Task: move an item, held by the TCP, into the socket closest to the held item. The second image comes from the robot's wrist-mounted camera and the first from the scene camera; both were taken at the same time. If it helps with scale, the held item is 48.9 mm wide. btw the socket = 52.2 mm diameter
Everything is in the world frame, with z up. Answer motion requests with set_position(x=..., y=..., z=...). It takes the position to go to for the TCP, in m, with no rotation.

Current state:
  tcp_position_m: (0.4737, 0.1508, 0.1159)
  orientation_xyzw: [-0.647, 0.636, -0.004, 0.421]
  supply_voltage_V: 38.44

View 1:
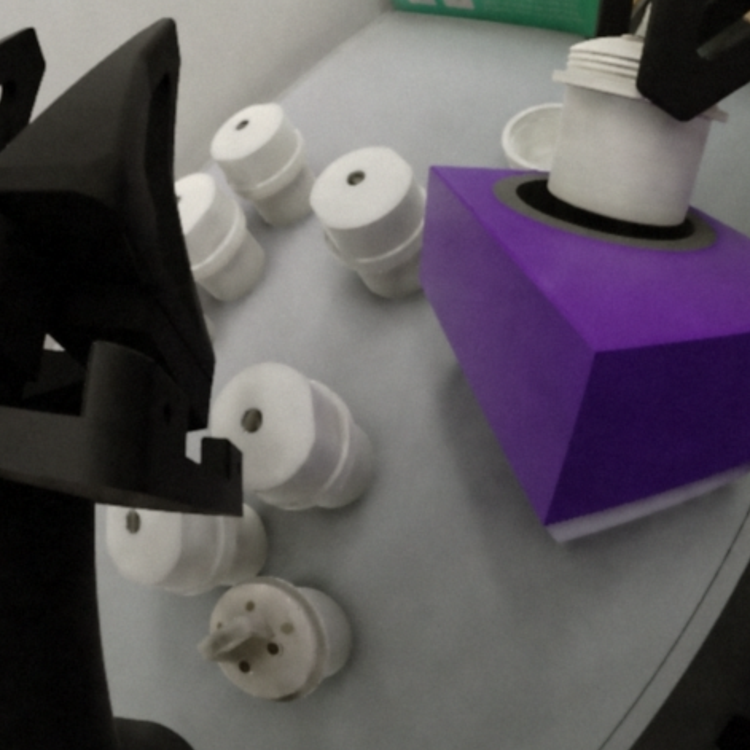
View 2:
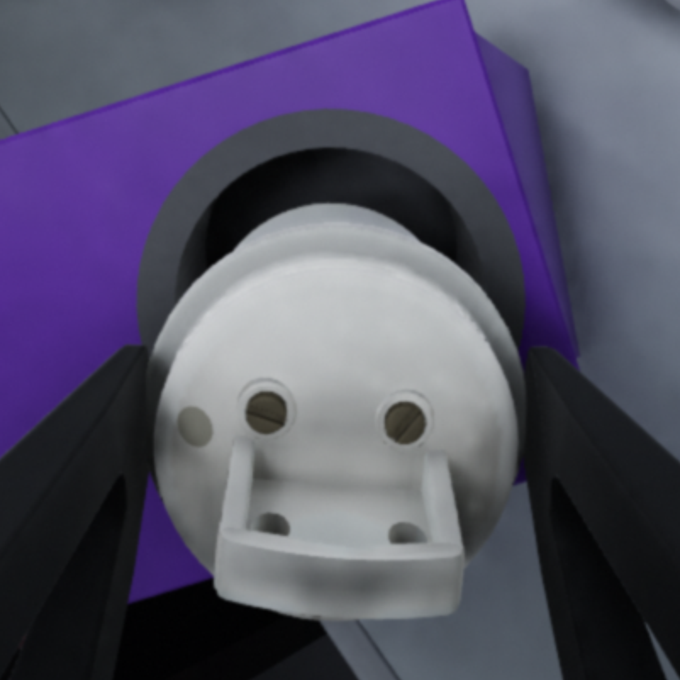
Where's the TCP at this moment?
(0.4737, 0.1508, 0.1159)
